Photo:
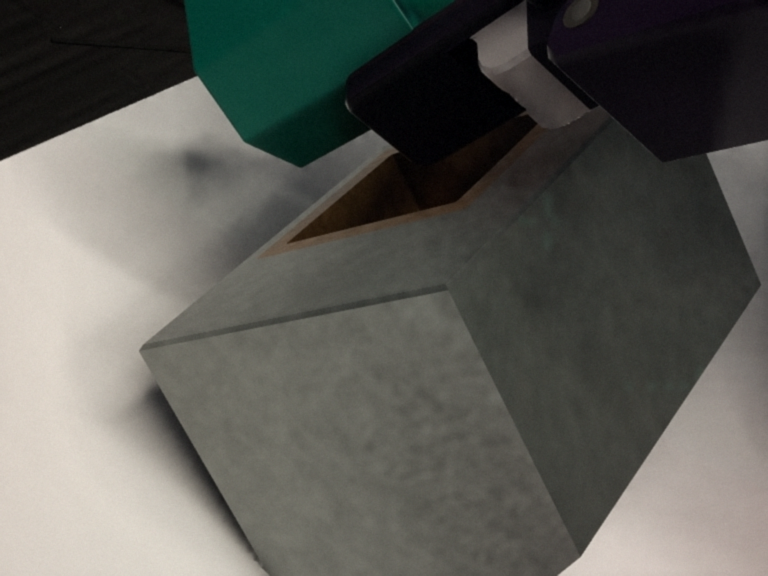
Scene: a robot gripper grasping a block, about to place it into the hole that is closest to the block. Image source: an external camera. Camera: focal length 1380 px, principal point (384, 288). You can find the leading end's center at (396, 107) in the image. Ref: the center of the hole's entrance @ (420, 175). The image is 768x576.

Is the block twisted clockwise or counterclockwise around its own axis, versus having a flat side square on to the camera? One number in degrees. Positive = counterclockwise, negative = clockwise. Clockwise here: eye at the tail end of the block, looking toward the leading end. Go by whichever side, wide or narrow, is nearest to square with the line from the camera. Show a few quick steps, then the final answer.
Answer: Across its leading end, its midline runs from (314, 153) to (485, 58)
Square to the camera, that would run from (305, 168) to (488, 46)
So it's rolled about 27° clockwise
Answer: -27
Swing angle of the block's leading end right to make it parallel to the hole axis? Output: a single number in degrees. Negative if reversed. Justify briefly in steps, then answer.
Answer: Leading end at (396, 107)
20 mm back along its center line: (335, 14)
If it were straight, that would be at (347, 8)
The difference has a component of 13.9 px left
At about 5.6 px/mm, that's 13.9 / 5.6 = 2.5 mm
Its tail end leans asin(2.5 / 20) = 7° that way, so its leading end points right
Answer: -7
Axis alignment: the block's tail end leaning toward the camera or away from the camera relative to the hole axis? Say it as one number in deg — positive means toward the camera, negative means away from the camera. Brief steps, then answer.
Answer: If it were straight, the block would be seen about 80° from end-on
It's seen about 81° from end-on
Its tail end leans 81 - 80 = 1° away from the camera, so its leading end points toward the camera
Answer: -1
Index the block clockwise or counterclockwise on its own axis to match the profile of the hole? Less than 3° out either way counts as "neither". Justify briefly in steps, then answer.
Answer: Across its leading end, its midline runs from (314, 153) to (485, 58)
Matched to the hole, that would run from (325, 142) to (475, 68)
So it's rolled about 14° counterclockwise
Answer: Clockwise
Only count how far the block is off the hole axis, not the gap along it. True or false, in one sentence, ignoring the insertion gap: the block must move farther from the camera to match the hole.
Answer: True, it must move farther from the camera.
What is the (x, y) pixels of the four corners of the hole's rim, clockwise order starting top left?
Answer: (283, 245), (392, 153), (558, 105), (456, 201)
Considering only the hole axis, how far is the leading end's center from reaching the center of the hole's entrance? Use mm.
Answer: 13.8 mm
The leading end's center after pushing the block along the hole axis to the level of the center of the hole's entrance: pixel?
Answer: (428, 173)
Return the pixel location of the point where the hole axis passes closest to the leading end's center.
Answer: (388, 110)
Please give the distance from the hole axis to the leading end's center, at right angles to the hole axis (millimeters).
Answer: 2.0
